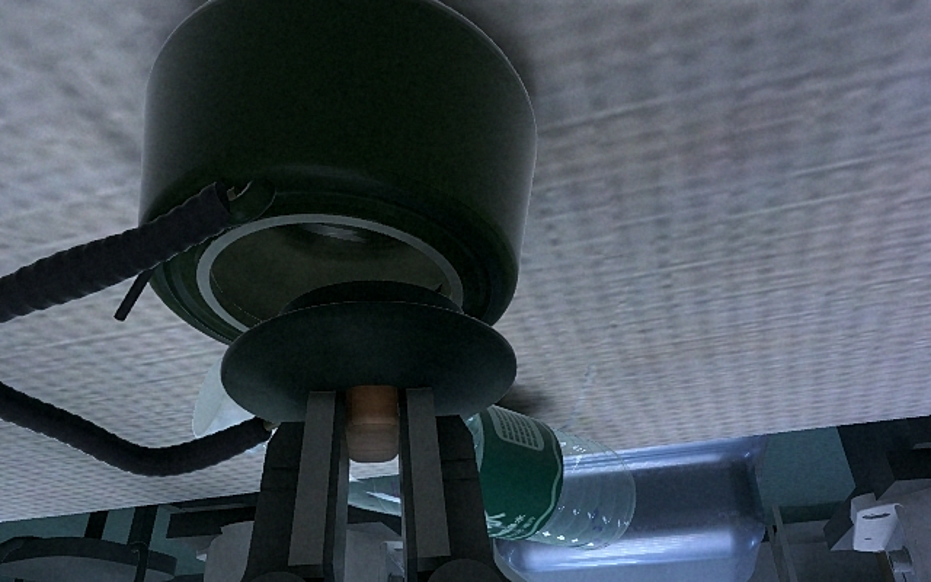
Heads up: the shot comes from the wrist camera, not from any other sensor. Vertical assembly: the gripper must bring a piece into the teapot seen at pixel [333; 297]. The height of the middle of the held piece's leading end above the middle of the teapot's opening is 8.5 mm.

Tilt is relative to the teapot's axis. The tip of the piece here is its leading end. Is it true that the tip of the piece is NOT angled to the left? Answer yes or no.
no
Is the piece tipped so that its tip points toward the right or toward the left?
Its tip points toward the left.
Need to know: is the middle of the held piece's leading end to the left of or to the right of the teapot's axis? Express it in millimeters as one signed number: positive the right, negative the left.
9.3
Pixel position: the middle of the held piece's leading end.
(372, 330)
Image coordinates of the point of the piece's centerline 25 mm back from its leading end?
(373, 439)
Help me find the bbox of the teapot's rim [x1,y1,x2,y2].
[208, 223, 451, 352]
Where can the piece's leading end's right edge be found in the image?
(465, 332)
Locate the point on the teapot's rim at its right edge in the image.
(451, 307)
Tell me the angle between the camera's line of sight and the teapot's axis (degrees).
58°
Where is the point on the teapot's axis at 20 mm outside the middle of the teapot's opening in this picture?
(325, 377)
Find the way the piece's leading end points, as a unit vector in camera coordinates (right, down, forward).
[-0.07, -0.85, 0.52]
